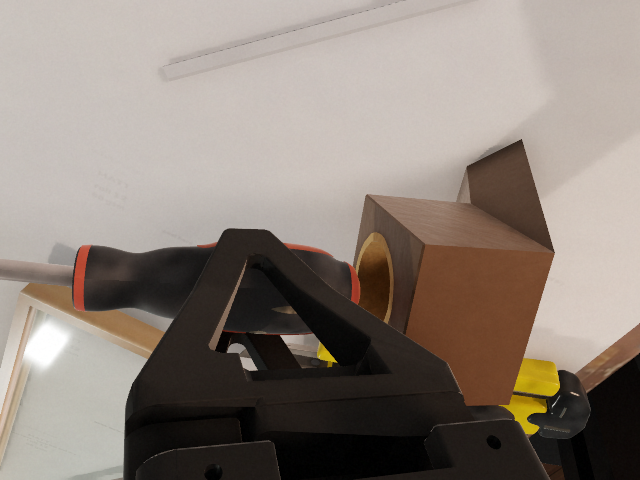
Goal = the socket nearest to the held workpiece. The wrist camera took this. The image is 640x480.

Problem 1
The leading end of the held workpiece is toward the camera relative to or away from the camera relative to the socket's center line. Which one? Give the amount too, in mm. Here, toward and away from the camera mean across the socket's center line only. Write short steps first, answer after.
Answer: Leading end at (357, 293), socket at (371, 287)
Gap along the axis ≈ 6.2 mm
Pushed straight in, it lands at (374, 294)
Its miss has a component of 3.0 px toward the camera
Scale that way ≈ 1.1 px/mm
Offset = 3.0 / 1.1 = 2.7 mm
Answer: Toward, 2.7 mm

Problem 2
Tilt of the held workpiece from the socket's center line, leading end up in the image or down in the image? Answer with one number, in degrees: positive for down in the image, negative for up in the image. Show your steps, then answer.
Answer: Leading end at (357, 293)
50 mm back along its center line: (202, 281)
If it were straight, that would be at (202, 287)
The difference has a component of 5.7 px up in the image
At about 3.28 px/mm, that's 5.7 / 3.28 = 1.7 mm
Its back end leans asin(1.7 / 50) = 2° that way, so its leading end points down in the image
Answer: 2
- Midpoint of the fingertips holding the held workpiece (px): (239, 268)
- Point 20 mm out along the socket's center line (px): (314, 284)
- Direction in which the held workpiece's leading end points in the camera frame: [0.96, 0.10, 0.25]
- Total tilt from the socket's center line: 2°
